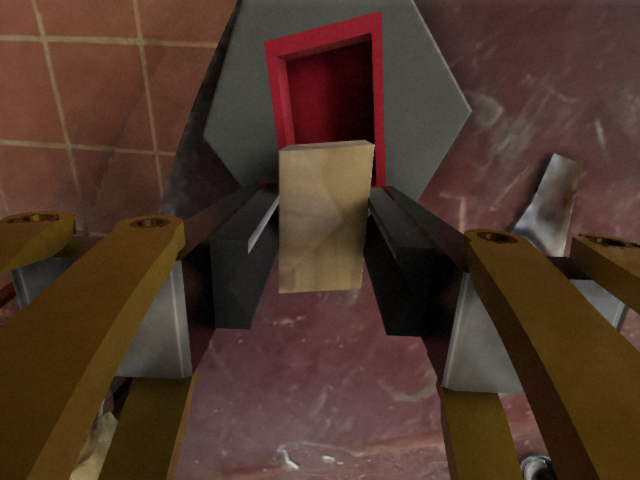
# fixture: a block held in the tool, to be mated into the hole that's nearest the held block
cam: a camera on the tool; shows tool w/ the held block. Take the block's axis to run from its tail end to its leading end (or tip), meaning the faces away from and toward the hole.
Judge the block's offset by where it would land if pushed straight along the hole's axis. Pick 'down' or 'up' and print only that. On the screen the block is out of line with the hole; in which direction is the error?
down

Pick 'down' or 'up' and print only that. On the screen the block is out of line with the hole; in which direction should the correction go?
up

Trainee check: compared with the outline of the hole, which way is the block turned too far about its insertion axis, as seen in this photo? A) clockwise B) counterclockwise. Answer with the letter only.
A

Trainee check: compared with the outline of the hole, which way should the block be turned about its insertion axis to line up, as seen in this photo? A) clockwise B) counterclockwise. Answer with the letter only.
B

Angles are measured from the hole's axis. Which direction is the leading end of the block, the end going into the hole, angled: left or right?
left

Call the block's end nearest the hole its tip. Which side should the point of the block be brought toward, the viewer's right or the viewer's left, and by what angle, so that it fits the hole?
The viewer's right, 7°

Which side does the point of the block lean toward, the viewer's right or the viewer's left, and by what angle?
The viewer's left, 7°

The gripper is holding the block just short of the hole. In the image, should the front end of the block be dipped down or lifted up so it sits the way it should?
up

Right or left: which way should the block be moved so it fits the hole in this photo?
right

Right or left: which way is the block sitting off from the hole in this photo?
left
